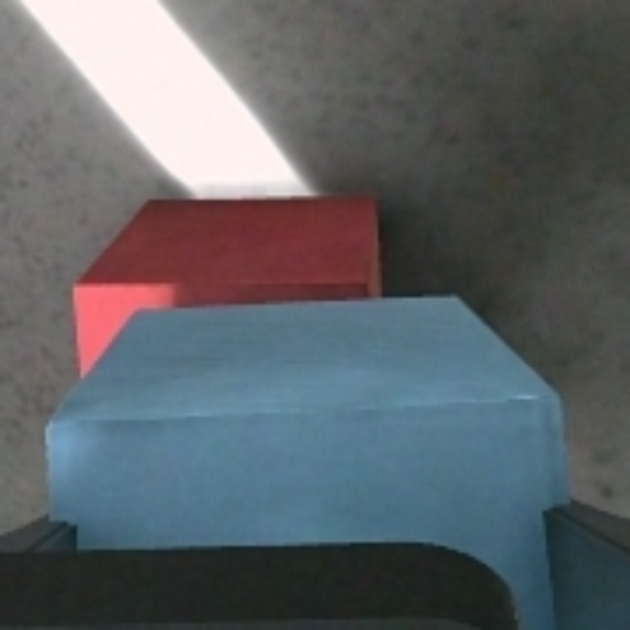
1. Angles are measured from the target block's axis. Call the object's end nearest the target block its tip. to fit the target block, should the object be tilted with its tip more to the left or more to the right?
right
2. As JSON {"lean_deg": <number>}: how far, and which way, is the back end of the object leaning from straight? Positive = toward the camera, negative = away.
{"lean_deg": 12}
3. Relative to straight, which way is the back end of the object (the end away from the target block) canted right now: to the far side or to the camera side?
Camera side
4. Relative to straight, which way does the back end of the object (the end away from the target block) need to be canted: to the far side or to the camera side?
Far side
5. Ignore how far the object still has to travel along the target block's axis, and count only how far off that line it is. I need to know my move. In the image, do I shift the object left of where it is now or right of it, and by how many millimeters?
Left of it, 15.4 mm
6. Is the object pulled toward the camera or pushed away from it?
pulled
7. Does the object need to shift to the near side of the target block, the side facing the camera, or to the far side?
far
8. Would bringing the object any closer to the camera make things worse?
Yes
